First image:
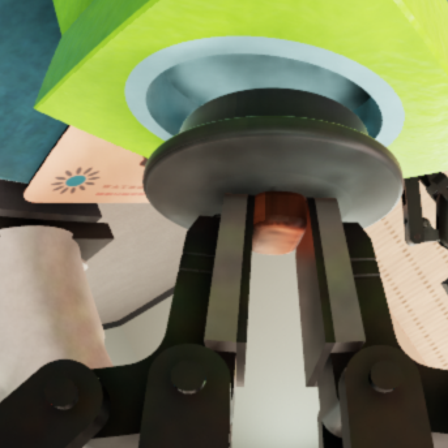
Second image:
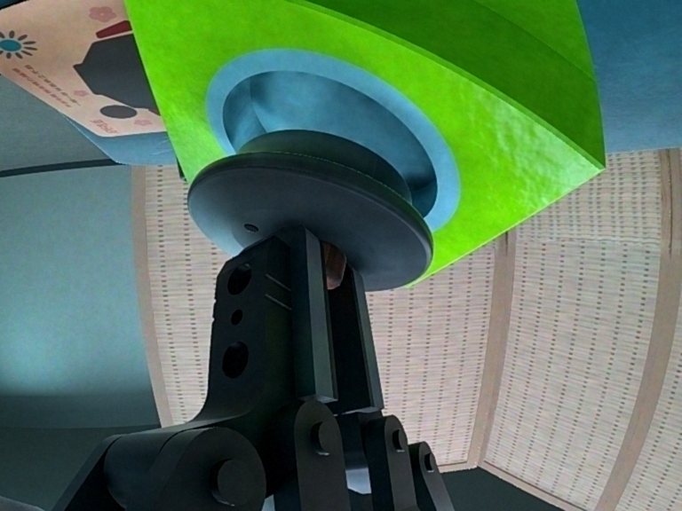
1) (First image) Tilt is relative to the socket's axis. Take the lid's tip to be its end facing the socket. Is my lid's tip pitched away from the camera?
Yes.

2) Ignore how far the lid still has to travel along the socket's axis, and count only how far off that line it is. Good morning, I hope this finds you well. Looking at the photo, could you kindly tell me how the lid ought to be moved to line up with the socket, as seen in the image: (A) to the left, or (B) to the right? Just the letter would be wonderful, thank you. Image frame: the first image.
A

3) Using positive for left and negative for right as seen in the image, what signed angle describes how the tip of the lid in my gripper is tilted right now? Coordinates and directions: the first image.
4°
